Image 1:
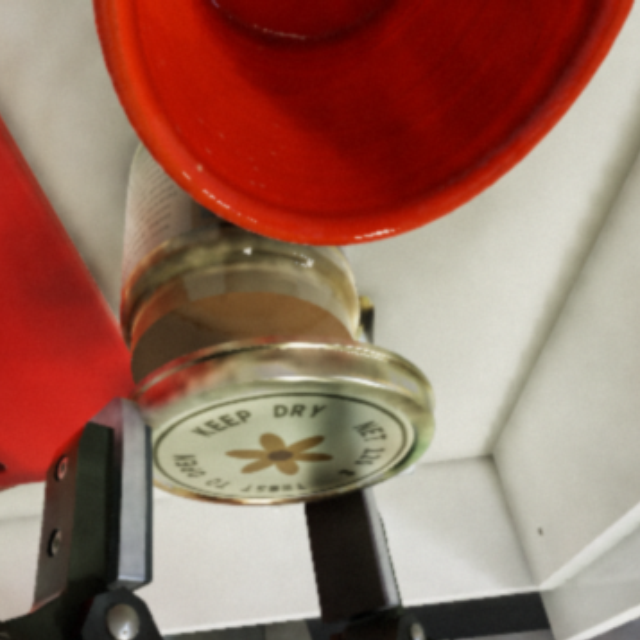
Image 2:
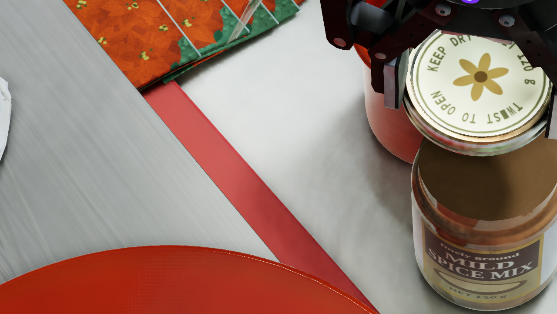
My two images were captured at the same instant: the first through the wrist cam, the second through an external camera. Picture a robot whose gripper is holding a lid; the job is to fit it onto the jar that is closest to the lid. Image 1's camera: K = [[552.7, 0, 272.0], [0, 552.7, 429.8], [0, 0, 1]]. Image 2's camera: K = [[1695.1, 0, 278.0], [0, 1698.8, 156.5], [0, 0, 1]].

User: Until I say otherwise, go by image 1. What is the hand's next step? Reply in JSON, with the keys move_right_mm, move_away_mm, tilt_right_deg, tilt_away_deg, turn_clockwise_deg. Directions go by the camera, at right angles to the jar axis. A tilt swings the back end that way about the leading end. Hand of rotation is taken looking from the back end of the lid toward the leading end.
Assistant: {"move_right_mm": -7.4, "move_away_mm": 19.3, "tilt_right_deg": 1, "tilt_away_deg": -4, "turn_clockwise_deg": 0}
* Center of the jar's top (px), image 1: [245, 372]
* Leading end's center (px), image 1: [277, 424]
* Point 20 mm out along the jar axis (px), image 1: [249, 429]
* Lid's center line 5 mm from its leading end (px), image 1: [279, 443]
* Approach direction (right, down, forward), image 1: [-0.09, -0.86, 0.51]
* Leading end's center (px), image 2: [480, 85]
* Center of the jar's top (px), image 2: [489, 159]
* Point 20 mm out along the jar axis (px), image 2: [490, 135]
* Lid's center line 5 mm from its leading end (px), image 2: [480, 80]
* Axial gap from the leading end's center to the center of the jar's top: 31 mm
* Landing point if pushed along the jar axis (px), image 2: [479, 123]
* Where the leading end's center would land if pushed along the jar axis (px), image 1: [267, 327]
